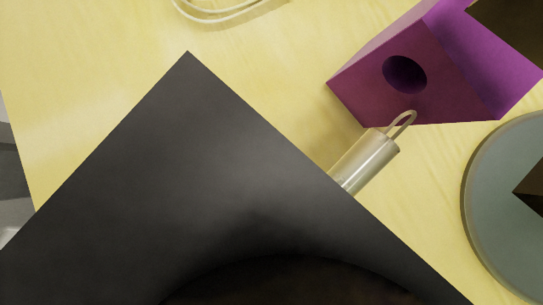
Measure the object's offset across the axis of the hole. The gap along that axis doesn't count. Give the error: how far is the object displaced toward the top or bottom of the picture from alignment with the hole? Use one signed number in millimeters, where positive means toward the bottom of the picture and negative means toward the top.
+14.3 mm

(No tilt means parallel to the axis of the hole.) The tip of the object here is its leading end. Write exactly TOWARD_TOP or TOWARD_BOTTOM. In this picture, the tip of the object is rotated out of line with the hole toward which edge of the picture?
TOWARD_TOP

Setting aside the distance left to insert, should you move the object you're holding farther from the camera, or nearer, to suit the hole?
Nearer

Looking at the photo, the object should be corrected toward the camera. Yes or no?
Yes

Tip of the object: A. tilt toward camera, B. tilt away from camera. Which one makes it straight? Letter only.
B
